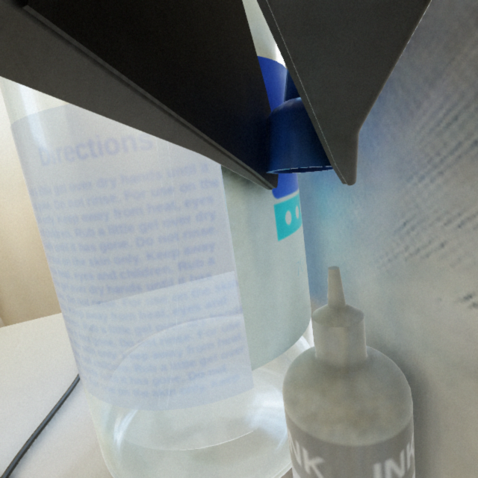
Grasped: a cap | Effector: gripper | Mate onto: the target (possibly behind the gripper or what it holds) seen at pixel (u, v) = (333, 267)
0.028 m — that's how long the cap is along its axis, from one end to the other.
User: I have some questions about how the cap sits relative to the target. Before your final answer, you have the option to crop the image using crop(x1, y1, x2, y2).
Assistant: crop(170, 20, 430, 280)
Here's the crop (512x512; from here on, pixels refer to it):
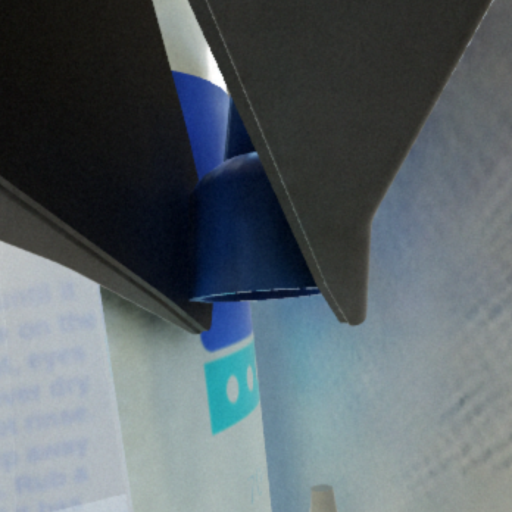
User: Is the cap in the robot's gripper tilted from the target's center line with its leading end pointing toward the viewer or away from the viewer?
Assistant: toward
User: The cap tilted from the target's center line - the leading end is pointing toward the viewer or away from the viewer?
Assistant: toward
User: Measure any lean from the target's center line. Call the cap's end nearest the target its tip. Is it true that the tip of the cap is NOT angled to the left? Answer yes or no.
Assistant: no
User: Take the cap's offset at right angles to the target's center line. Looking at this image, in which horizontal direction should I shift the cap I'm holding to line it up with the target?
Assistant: To the right.
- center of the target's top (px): [321, 488]
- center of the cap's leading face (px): [264, 295]
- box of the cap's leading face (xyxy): [189, 287, 343, 302]
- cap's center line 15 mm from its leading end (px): [260, 177]
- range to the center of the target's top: 9.7 cm
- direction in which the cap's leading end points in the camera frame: [0.06, 0.99, 0.12]
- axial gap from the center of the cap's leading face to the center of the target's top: 27 mm
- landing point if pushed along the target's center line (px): [283, 487]
